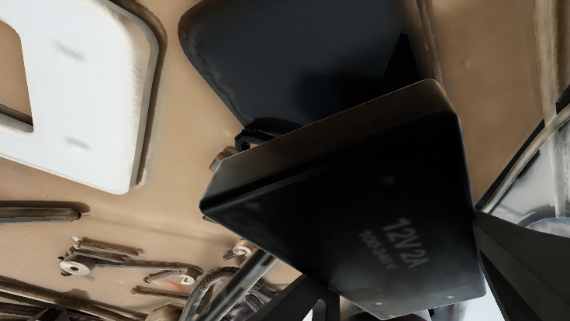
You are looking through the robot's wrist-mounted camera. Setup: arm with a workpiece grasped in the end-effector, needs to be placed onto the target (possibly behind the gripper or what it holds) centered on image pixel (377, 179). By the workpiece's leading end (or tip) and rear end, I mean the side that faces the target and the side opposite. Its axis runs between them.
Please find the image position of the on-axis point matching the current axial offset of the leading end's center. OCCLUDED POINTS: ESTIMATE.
[383, 222]
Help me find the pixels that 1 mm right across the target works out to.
2.0
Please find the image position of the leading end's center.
[385, 222]
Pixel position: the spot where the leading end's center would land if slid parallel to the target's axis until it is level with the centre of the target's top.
[378, 179]
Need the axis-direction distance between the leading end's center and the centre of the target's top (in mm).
33.1 mm
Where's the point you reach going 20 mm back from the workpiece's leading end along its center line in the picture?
[391, 268]
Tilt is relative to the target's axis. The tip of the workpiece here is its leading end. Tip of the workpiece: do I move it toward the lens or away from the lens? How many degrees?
Away from the lens, 10°
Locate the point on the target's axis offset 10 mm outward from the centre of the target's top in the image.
[379, 190]
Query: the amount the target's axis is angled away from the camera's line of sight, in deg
31 degrees
